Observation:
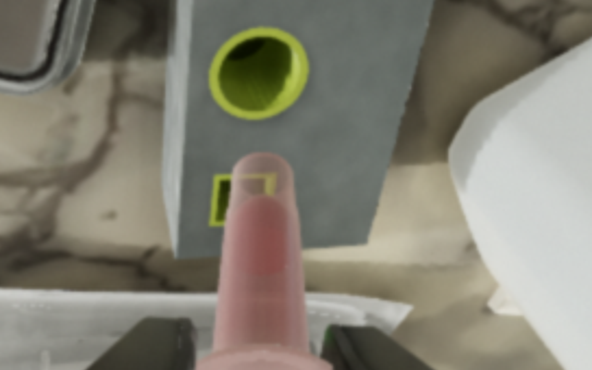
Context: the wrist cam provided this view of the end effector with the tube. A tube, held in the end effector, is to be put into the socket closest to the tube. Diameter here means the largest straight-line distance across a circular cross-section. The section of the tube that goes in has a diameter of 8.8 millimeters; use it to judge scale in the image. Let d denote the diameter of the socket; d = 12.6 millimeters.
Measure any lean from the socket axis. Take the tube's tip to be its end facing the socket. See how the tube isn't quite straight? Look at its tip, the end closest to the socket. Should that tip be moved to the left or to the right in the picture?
Left

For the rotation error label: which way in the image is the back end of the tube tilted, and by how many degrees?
Left, 13°

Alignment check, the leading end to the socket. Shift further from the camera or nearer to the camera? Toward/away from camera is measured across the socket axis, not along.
nearer

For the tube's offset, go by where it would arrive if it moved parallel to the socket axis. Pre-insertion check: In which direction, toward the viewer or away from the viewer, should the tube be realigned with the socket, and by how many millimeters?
Toward the viewer, 2.2 mm

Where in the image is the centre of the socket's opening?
[259, 75]

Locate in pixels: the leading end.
[262, 176]

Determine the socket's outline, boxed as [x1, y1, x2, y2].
[218, 36, 299, 111]

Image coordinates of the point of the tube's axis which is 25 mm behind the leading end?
[261, 337]

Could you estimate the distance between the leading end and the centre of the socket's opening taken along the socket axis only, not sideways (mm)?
19.9 mm

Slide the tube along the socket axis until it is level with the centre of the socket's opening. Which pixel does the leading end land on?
[232, 101]
